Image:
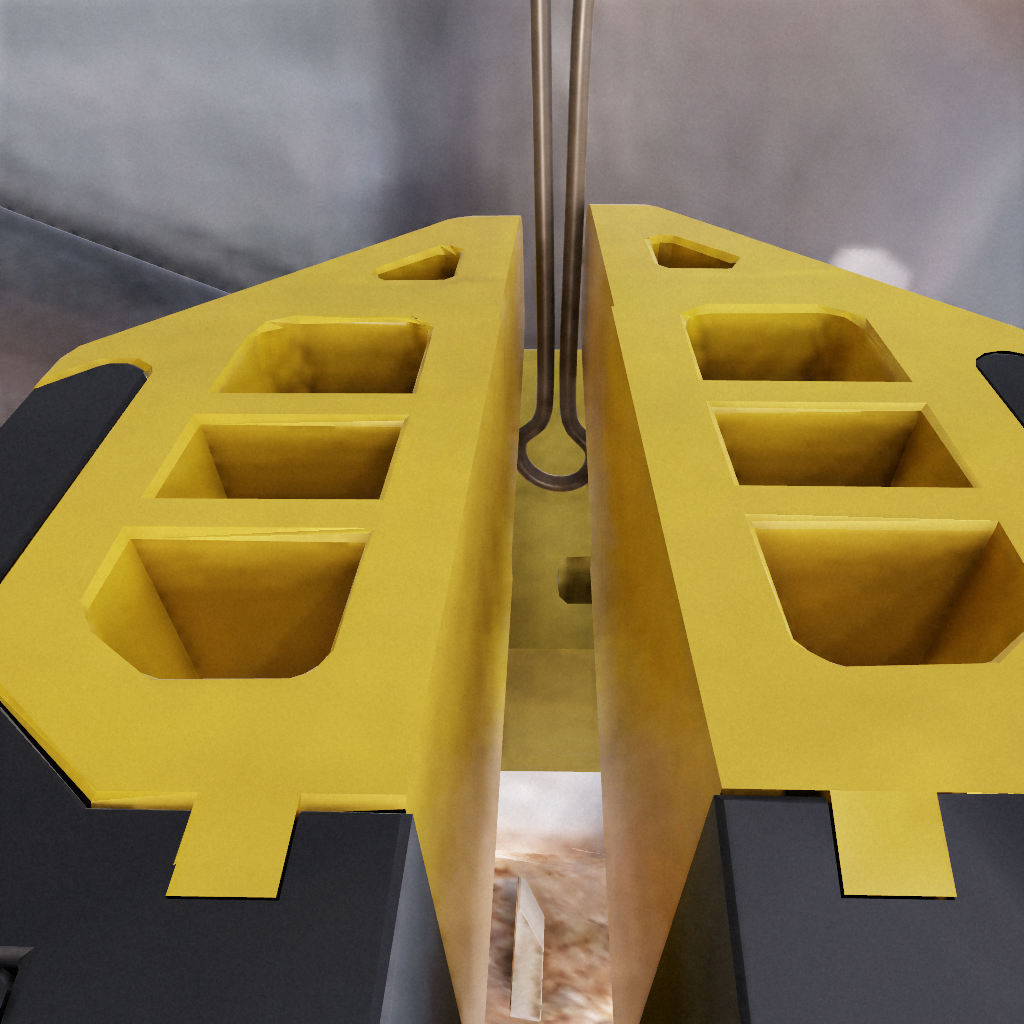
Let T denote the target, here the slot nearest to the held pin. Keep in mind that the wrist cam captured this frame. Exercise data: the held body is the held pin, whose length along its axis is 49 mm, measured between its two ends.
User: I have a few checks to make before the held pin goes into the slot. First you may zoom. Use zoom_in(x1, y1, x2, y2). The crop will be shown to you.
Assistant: zoom_in(300, 250, 780, 730)
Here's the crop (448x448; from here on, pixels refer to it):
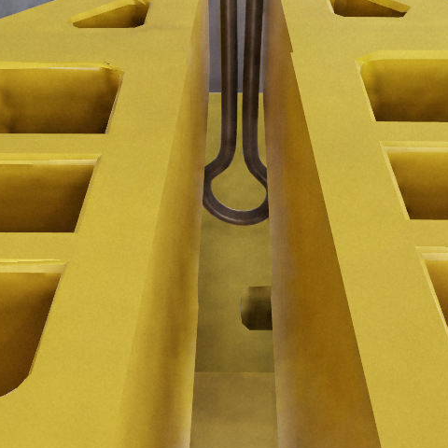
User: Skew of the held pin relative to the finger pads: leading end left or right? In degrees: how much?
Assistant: 0°
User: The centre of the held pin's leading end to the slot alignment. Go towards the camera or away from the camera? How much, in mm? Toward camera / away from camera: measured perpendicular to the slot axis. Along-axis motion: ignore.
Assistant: towards, 0.4 mm
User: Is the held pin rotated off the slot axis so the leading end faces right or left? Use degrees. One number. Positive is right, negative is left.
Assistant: +1
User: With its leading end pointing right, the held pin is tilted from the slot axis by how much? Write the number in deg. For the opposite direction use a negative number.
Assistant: +1
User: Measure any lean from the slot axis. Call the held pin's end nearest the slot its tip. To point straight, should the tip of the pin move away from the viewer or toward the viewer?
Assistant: away
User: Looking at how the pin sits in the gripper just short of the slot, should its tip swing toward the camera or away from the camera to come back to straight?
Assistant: Its tip should swing 18° away from the camera.
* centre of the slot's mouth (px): (296, 306)
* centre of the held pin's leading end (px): (238, 223)
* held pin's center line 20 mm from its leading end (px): (240, 45)
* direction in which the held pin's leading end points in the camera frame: [0.01, 0.76, 0.65]
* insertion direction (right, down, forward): [0.02, 0.52, 0.85]
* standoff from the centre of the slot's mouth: 15.5 mm
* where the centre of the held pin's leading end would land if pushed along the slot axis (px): (237, 299)
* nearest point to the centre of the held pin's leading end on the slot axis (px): (304, 231)
